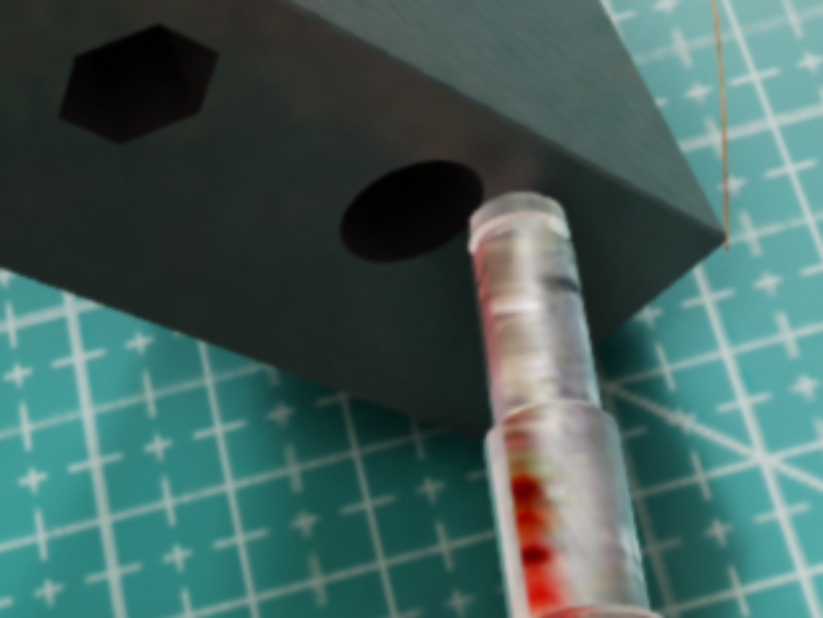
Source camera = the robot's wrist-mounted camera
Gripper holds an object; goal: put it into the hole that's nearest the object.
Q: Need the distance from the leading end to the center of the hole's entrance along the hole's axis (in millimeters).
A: 1.3 mm
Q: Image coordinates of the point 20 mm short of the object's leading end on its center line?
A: [556, 470]
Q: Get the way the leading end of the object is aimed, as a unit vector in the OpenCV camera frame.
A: [-0.14, -0.81, 0.57]
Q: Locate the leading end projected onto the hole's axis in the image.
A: [419, 227]
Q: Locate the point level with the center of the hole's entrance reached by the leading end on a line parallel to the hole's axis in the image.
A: [508, 200]
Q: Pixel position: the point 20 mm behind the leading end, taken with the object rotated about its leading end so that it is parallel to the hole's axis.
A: [627, 450]
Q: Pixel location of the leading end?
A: [515, 214]
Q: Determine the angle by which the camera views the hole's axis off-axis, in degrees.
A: 54 degrees
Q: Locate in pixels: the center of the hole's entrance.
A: [412, 212]
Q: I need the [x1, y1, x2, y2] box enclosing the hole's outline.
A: [339, 160, 484, 262]
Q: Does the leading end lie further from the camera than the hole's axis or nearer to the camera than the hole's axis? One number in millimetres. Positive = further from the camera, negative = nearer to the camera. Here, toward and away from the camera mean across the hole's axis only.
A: 3.3
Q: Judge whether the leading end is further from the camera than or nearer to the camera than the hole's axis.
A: Further
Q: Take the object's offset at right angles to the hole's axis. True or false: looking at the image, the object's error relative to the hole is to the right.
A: True
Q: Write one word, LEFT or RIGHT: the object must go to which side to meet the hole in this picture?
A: LEFT
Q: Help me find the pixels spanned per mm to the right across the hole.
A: 15.0
